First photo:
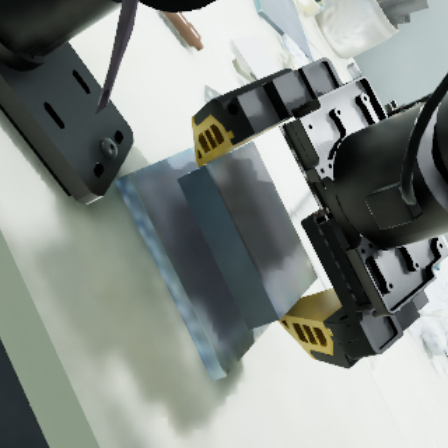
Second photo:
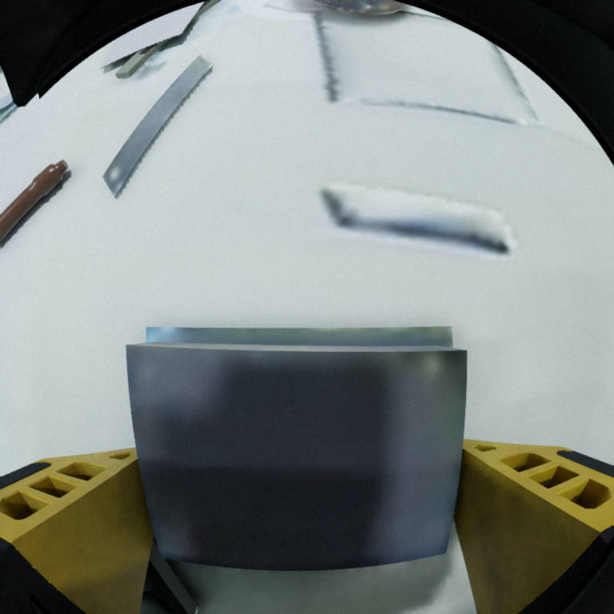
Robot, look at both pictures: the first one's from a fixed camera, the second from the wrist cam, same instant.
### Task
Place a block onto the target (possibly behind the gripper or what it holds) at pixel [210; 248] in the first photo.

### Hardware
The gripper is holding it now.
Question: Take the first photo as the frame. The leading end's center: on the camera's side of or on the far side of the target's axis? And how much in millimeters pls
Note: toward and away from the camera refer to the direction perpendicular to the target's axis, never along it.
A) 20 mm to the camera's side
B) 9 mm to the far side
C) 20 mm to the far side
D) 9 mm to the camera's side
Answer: B
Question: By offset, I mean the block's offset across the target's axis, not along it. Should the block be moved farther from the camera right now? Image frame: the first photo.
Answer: No
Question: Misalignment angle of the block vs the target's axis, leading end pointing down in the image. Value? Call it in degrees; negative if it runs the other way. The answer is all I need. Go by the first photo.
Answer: -1
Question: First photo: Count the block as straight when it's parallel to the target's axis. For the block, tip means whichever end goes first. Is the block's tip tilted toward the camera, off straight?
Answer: No.
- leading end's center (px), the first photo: (237, 235)
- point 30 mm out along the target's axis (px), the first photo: (254, 229)
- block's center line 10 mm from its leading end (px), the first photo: (251, 229)
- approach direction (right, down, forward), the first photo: [-0.77, 0.41, 0.49]
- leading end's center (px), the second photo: (299, 450)
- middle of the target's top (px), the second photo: (300, 461)
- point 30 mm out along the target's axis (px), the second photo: (299, 496)
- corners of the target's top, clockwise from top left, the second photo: (146, 326), (452, 322), (440, 549), (166, 552)
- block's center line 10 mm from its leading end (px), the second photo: (299, 463)
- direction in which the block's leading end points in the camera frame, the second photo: [-0.02, 0.05, 1.00]
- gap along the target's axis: 15 mm
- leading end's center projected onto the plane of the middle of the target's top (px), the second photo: (299, 437)
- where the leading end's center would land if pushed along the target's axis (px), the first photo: (216, 244)
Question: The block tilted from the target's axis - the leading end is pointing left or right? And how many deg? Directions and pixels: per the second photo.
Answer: 1° left
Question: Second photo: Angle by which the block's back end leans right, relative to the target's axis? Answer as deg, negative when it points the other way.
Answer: +1
